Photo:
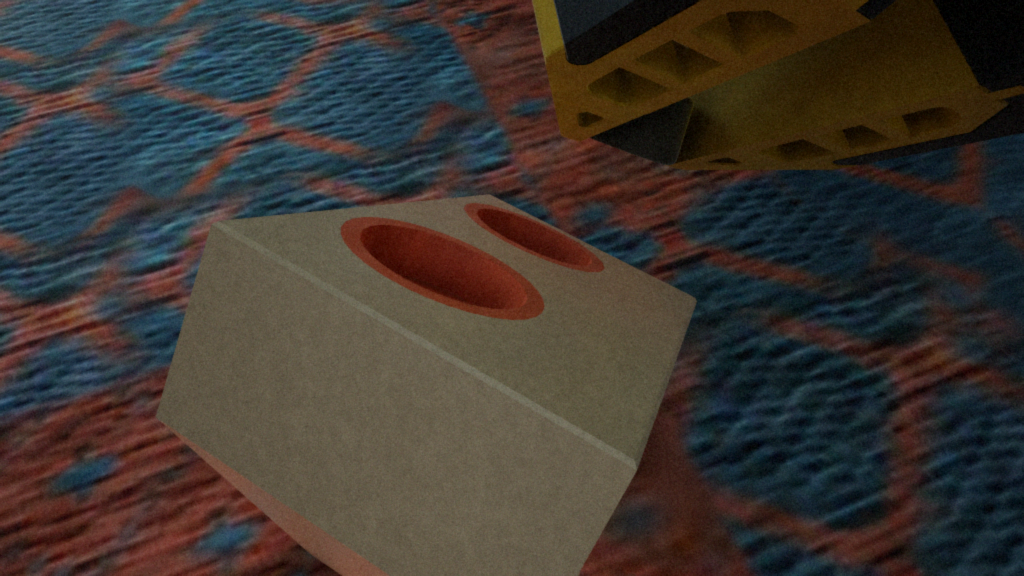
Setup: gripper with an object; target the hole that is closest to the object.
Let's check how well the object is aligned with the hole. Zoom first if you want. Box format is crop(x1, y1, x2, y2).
crop(300, 20, 670, 390)
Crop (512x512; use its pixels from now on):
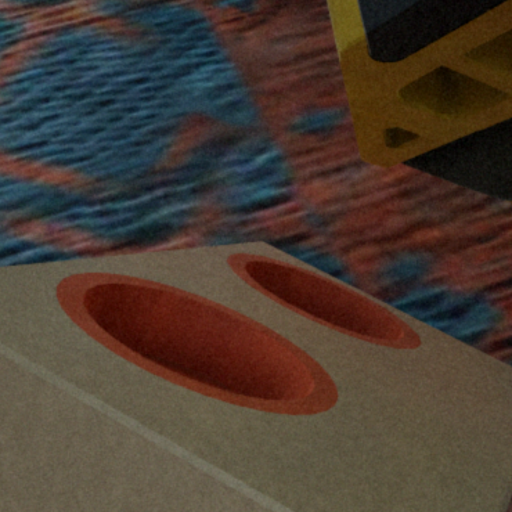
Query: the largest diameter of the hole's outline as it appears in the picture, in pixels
174 px
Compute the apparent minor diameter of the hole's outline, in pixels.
37 px
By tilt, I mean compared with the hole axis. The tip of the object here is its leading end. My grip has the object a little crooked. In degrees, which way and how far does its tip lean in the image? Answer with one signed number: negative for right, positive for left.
-4°
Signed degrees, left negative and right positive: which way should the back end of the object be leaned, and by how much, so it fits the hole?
+4°
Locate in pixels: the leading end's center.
(437, 173)
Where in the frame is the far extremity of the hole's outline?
(334, 284)
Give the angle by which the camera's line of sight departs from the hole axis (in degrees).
78°
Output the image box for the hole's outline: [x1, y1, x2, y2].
[244, 261, 404, 339]
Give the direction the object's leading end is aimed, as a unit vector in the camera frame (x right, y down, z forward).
[-0.33, 0.90, 0.29]
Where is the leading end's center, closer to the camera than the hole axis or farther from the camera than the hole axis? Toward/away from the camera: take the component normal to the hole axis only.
Farther
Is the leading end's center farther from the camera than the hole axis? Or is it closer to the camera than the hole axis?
Farther
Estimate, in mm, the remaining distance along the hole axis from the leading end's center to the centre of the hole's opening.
23.9 mm
